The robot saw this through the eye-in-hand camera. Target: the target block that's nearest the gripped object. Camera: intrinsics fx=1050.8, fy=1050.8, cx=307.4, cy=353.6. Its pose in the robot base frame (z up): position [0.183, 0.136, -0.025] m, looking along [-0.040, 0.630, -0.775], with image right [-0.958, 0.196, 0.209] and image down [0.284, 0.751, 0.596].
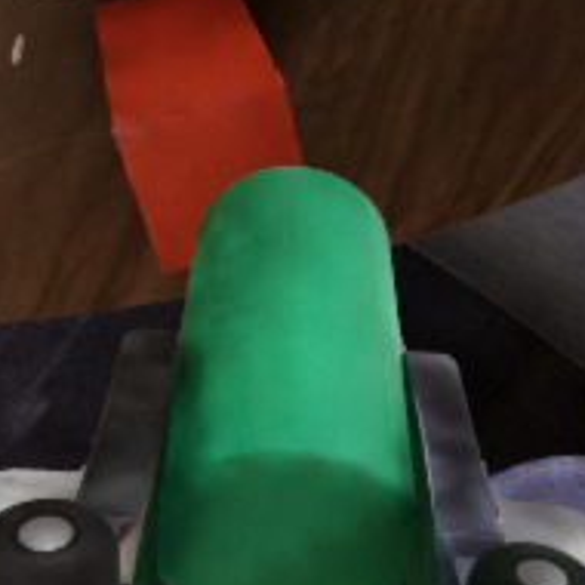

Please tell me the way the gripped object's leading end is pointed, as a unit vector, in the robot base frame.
[-0.20, 0.06, -0.98]
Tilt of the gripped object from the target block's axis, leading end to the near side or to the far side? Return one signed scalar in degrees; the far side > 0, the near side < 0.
4
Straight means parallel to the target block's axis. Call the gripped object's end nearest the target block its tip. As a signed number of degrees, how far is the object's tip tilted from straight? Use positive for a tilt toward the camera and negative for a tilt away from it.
-4°
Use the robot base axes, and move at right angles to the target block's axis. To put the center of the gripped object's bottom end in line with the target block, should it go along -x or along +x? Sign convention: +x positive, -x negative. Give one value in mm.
7.3
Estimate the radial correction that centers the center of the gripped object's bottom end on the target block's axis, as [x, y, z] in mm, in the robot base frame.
[7.3, 0.1, 0.0]
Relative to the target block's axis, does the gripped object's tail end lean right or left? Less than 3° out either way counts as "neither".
left
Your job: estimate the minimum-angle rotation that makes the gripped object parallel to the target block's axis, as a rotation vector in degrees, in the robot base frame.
[-3, -12, 0]
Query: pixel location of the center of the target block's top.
(221, 185)
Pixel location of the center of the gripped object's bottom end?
(292, 250)
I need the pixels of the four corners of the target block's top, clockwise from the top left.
(111, 132), (285, 83), (319, 231), (162, 277)
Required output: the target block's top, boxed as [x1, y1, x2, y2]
[111, 83, 319, 277]
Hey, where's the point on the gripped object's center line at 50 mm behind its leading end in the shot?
(286, 480)
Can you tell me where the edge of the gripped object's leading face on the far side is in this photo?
(316, 326)
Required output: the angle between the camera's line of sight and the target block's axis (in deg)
29°
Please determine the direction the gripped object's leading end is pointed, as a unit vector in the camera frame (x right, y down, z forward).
[0.00, -0.60, 0.80]
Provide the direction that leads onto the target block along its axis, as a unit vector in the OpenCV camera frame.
[-0.21, -0.60, 0.78]
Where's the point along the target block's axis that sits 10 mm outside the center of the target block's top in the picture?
(230, 214)
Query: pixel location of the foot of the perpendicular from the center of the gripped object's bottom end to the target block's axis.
(245, 264)
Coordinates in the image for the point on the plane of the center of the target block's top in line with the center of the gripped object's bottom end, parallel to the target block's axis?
(262, 172)
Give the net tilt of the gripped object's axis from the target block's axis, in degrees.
12°
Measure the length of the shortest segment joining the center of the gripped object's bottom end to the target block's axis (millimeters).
7.3 mm
